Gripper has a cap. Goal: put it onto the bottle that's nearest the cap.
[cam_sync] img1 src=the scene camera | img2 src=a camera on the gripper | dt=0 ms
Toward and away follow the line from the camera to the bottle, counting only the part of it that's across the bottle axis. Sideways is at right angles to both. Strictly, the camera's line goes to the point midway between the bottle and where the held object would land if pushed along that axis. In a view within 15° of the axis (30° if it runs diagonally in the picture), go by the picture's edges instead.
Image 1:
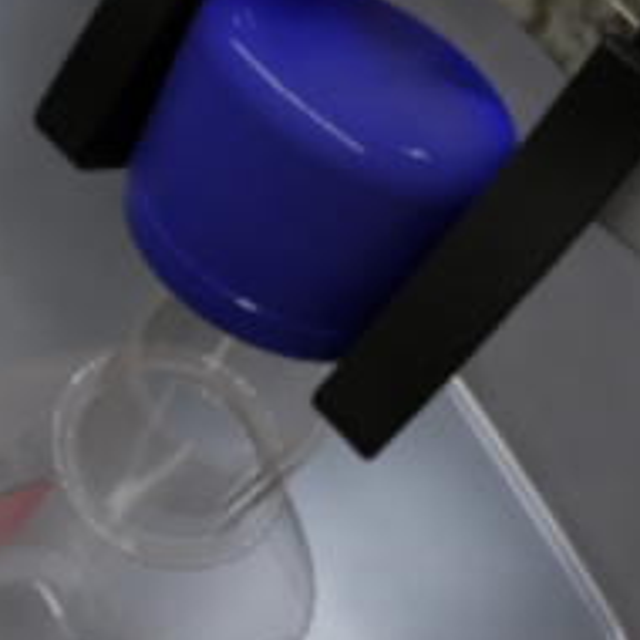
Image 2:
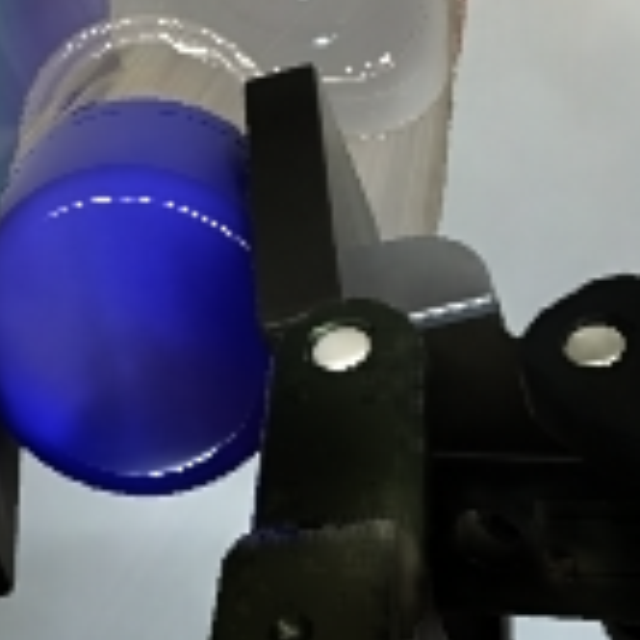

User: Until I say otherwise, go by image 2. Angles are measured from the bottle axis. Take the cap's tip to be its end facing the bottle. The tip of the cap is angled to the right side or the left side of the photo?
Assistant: It is angled to the left side.
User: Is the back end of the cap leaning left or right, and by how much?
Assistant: Right, 6.0°
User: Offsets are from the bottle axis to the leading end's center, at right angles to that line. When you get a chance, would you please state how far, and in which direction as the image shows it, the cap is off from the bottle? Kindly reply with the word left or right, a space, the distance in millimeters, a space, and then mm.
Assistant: right 5 mm
